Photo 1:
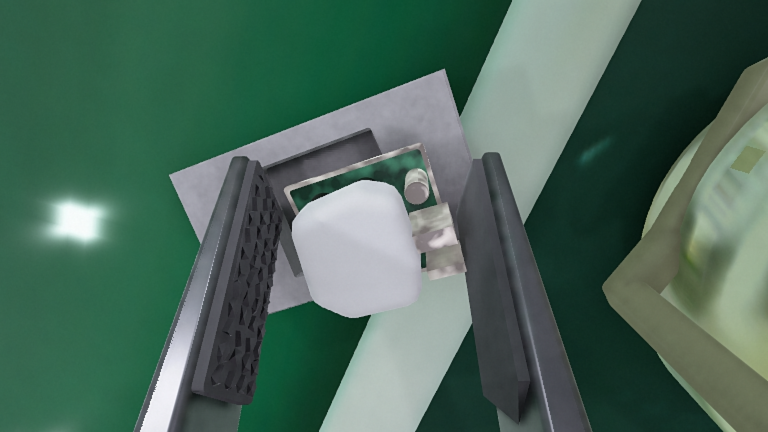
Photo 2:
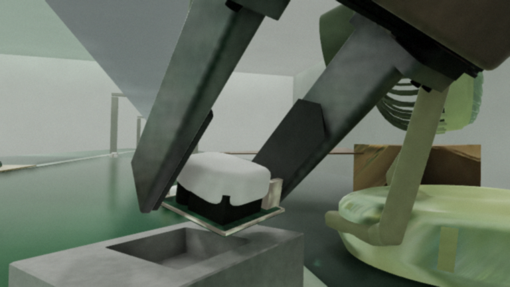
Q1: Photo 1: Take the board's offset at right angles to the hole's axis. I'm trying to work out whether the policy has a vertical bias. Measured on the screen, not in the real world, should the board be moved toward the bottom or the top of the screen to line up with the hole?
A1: Top
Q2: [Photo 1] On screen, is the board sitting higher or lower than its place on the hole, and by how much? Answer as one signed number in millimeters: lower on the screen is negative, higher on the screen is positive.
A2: -3 mm
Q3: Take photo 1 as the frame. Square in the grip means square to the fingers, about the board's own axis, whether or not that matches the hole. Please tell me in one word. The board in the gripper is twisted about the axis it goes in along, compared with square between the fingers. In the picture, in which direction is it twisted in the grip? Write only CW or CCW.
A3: CCW
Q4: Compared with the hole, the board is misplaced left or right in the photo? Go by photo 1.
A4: Right
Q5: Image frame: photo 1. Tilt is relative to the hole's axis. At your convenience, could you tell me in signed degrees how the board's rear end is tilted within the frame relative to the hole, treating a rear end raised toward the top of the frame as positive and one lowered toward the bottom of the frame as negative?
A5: -13°
